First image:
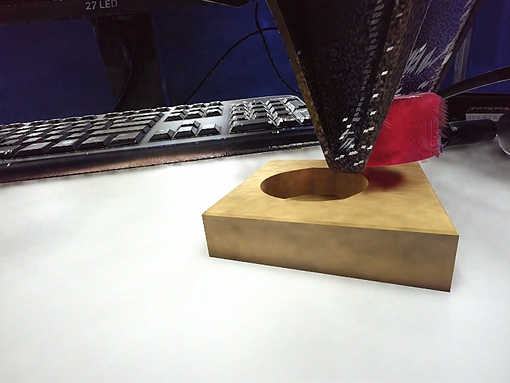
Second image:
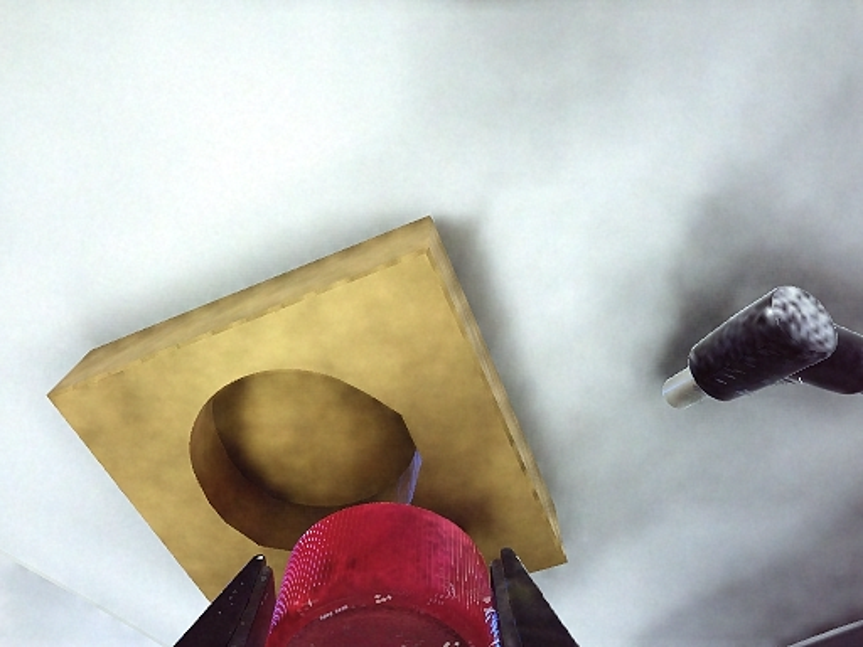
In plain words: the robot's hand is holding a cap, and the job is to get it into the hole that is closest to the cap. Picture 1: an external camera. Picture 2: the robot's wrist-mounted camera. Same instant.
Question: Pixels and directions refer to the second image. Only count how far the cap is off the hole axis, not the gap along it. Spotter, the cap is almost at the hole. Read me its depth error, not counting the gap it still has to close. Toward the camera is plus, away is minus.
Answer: -14.8 mm
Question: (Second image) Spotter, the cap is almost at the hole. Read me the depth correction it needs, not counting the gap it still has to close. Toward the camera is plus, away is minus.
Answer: +14.8 mm
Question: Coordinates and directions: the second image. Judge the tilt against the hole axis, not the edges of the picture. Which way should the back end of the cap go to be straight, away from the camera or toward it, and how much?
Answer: Away from the camera, 5 degrees.
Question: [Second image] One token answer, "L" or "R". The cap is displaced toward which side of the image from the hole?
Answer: R
